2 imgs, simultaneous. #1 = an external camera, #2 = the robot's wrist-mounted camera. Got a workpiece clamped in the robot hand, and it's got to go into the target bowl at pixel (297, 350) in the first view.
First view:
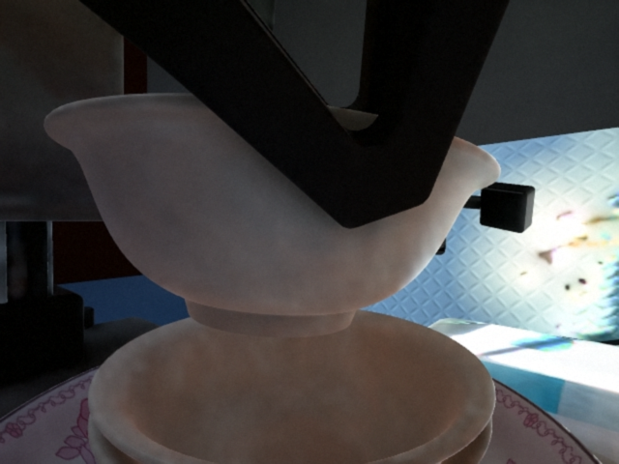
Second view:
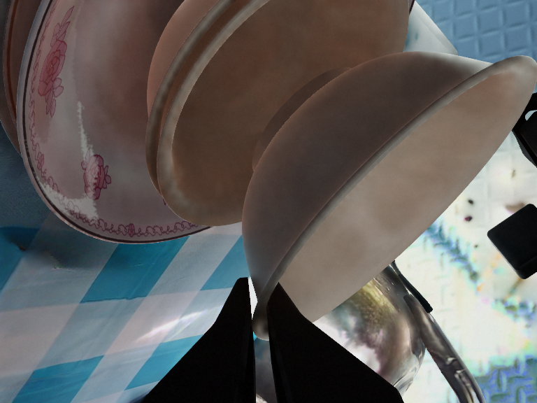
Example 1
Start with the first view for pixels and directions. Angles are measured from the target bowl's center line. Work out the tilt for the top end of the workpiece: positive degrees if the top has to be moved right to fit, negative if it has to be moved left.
-4°
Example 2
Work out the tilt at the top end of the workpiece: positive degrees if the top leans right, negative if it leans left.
+4°
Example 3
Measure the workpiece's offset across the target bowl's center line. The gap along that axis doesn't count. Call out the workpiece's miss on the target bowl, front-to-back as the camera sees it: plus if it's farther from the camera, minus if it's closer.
-6.8 mm
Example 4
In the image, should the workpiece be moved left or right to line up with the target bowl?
Right
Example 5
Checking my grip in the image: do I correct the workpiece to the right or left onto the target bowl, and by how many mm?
Right, 8.3 mm
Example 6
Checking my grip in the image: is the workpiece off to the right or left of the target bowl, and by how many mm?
Left, 8.3 mm
